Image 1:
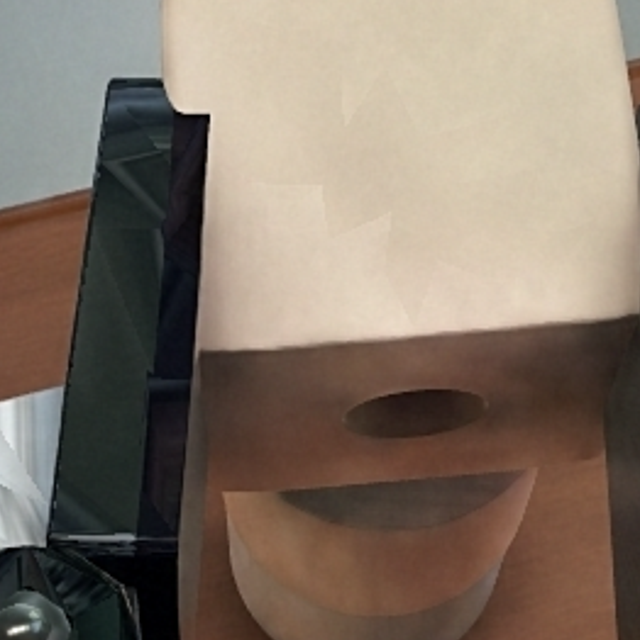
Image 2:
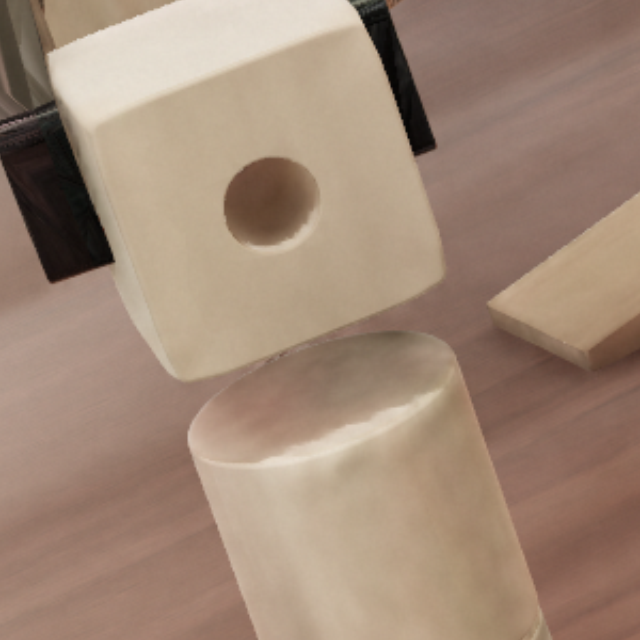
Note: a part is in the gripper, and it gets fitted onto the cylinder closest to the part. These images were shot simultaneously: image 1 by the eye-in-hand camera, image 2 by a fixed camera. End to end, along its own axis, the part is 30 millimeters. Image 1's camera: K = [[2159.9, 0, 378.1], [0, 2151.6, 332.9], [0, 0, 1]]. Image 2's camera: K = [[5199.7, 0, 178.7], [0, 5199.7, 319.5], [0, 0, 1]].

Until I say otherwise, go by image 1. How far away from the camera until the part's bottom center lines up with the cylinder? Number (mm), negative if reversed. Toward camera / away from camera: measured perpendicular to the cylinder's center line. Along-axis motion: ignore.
+0.3
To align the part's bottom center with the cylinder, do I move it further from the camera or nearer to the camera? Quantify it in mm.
0.3 mm further
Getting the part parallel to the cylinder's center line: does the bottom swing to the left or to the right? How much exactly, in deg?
0°
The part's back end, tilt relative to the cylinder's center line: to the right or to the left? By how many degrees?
0°
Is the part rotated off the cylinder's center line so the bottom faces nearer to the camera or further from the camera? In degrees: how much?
1° further
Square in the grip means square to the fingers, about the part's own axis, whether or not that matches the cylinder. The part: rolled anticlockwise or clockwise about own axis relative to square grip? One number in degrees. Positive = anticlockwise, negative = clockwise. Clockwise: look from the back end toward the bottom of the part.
+8
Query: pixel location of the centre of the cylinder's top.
[385, 356]
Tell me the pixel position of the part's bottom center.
[388, 308]
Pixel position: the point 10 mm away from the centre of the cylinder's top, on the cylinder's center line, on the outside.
[389, 308]
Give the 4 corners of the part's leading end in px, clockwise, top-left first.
[179, 157], [559, 130], [606, 465], [203, 499]
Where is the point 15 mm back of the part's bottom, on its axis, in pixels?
[395, 227]
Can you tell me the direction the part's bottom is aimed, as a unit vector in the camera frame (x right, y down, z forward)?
[-0.03, 0.36, 0.93]
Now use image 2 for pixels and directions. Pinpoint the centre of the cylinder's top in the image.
[319, 395]
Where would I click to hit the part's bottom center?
[288, 301]
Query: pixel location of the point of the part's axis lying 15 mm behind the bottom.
[241, 168]
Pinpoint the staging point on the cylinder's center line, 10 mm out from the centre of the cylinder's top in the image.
[289, 308]
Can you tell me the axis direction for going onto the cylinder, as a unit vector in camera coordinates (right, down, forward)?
[0.32, 0.88, 0.35]
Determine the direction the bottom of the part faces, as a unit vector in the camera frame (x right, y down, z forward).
[0.32, 0.89, 0.34]
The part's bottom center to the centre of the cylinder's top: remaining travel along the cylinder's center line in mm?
10.7 mm
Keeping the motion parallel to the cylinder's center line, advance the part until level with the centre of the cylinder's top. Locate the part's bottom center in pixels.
[320, 393]
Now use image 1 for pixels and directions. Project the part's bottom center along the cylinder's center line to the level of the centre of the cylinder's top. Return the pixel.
[383, 359]
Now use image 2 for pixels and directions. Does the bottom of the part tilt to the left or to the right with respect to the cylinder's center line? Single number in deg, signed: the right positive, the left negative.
0
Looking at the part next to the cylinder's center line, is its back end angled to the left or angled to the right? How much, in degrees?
0°
